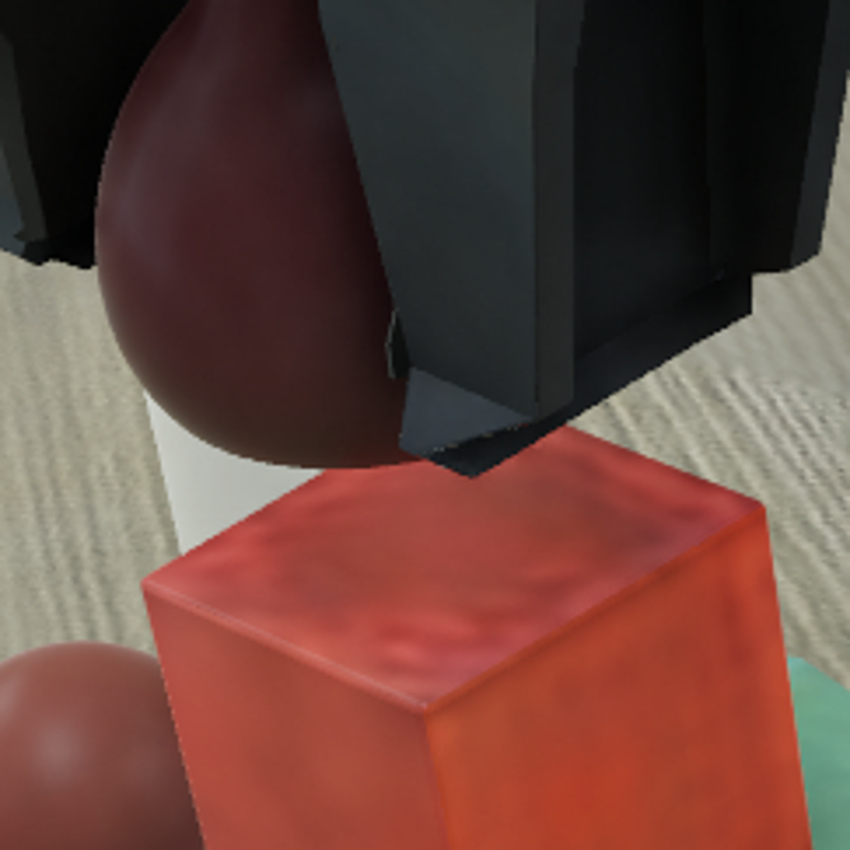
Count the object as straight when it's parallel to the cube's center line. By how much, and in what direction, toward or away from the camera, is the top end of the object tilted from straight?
4° toward the camera
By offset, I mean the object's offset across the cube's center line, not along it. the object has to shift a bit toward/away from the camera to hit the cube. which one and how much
away, 1.3 mm
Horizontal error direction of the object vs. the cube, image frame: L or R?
L
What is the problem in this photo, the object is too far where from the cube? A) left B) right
A
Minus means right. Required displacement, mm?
-1.8 mm
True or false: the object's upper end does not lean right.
false
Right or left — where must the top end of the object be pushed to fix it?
It must be pushed to the left.
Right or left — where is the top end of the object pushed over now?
It is pushed over to the right.
